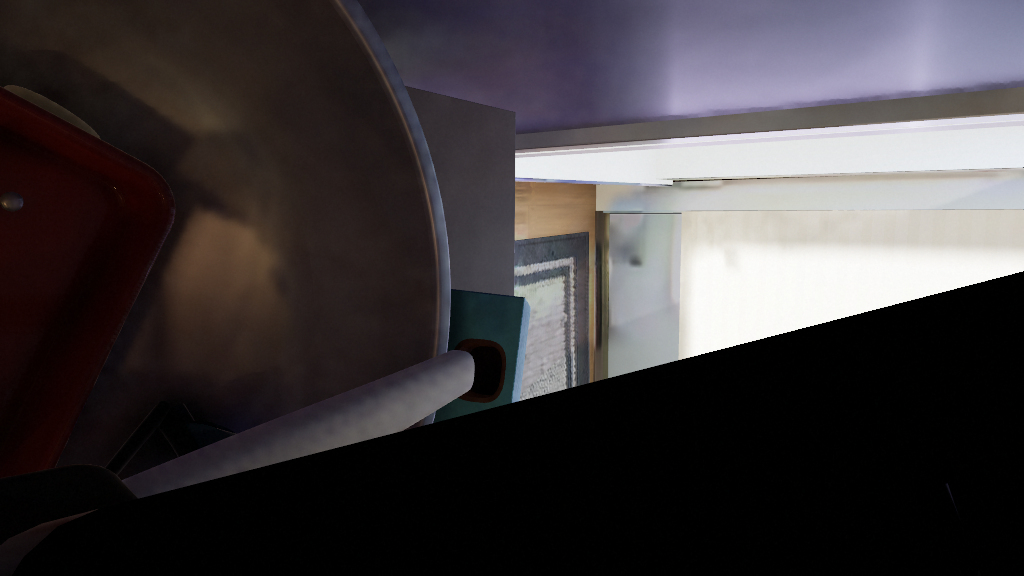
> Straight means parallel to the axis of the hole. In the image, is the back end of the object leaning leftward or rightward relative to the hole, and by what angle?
Leftward, 14.1°

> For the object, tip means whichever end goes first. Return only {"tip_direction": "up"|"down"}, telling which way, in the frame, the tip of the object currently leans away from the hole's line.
{"tip_direction": "up"}
